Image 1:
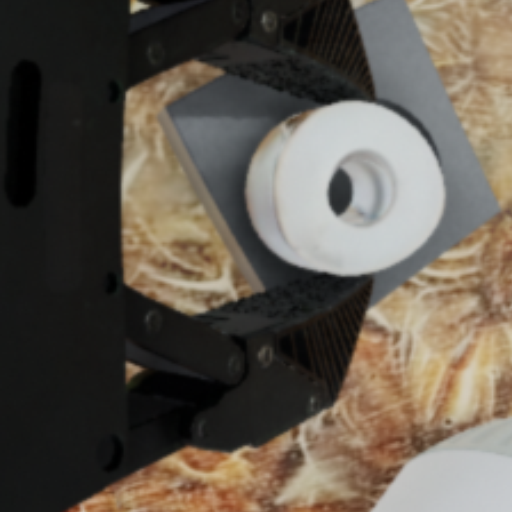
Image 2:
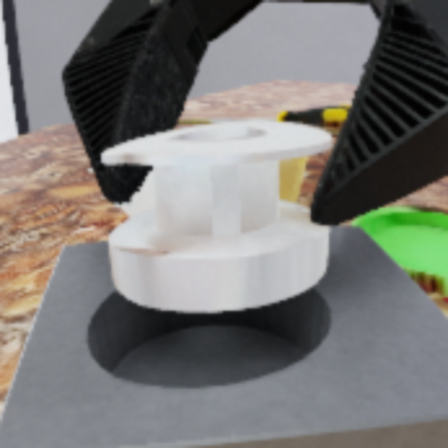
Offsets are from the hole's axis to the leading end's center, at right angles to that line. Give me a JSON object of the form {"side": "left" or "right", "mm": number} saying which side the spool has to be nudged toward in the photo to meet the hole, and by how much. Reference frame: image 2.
{"side": "left", "mm": 3.0}

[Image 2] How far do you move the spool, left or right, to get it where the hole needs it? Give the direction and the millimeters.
3.0 mm left

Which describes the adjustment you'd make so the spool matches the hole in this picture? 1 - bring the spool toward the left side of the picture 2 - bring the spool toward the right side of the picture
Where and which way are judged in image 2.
1

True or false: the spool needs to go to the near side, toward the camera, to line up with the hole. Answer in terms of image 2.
True

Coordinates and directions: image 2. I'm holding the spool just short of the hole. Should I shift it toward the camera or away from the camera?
I should shift it toward the camera.
